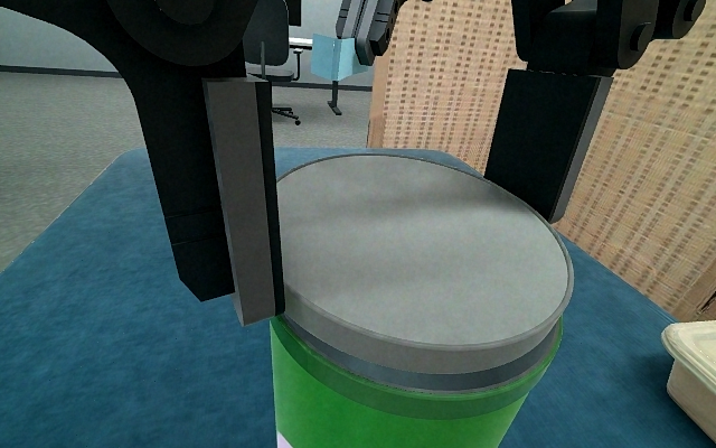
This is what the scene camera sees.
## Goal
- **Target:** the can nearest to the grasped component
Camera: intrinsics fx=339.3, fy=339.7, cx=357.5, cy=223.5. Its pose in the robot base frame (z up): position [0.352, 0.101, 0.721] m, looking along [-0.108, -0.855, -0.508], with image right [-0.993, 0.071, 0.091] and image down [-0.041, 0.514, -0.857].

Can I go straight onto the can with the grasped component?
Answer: Not yet. Swing the grasped component's back end 2 degrees left and 4 degrees to the far side, pivoting on its leading end. Shift the grasped component 2 mm right and 3 mm to the near side. Then push it straight on.

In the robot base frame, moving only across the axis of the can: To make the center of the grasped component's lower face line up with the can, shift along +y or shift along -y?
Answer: +y

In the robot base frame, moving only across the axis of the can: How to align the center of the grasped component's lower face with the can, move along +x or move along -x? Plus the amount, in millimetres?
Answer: -x, 1 mm

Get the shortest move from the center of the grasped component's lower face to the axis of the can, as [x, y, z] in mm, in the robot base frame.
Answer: [-1.4, 3.4, 0.0]

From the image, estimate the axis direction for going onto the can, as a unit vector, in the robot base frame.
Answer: [0.00, 0.00, -1.00]
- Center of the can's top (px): (409, 264)
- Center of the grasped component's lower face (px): (404, 239)
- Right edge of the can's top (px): (559, 297)
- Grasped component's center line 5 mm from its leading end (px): (408, 222)
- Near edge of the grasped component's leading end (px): (375, 365)
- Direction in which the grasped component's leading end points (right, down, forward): [-0.11, 0.81, 0.57]
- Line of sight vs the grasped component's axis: 54 degrees
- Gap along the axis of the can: 5 mm
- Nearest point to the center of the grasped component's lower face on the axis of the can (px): (413, 247)
